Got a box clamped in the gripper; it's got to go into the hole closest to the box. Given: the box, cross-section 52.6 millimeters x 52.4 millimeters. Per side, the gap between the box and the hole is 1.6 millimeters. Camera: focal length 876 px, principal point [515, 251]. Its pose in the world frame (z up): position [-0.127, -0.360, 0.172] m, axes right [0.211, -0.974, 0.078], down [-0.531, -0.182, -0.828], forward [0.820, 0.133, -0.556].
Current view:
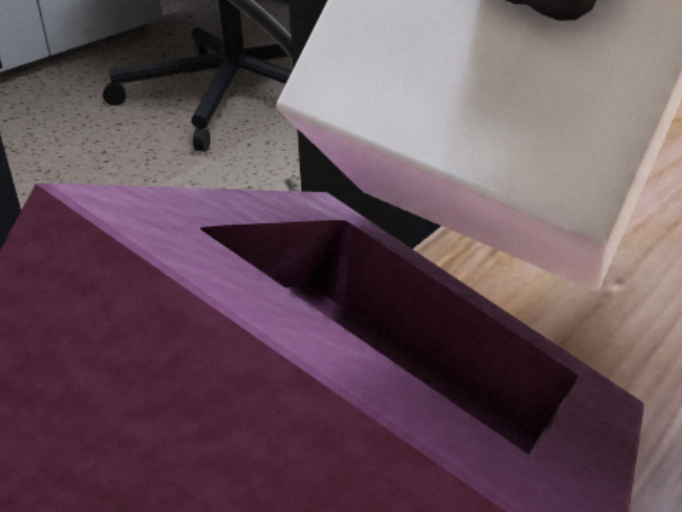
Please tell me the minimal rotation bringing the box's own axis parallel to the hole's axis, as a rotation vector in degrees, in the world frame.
[6, -13, -9]
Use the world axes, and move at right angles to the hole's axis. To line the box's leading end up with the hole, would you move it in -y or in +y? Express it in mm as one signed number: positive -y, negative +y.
+3.9
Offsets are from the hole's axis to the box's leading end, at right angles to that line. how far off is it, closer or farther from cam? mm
farther, 7.8 mm
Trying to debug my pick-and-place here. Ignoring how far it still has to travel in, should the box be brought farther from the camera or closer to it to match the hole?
Closer
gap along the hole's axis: 16.5 mm
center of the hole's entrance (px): [419, 313]
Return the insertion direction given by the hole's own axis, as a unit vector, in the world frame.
[-0.44, 0.38, -0.81]
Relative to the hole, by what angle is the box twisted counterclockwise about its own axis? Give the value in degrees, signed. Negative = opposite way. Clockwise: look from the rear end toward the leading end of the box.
-1
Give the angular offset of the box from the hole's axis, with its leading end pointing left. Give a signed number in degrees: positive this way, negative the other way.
-7
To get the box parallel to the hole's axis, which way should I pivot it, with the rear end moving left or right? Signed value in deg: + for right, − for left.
+7
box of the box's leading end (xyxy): [272, 106, 605, 293]
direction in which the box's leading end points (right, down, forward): [-0.41, 0.91, -0.13]
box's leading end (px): [459, 213]
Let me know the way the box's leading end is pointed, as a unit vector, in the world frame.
[-0.67, 0.21, -0.71]
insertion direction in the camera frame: [-0.53, 0.84, 0.14]
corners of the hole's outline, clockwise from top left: [195, 226], [344, 219], [579, 375], [533, 458]
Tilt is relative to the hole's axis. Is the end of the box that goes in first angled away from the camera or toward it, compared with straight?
toward
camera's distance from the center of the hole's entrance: 14.6 cm
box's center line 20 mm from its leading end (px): [506, 110]
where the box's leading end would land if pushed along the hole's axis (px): [409, 294]
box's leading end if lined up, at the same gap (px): [471, 229]
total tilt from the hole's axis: 17°
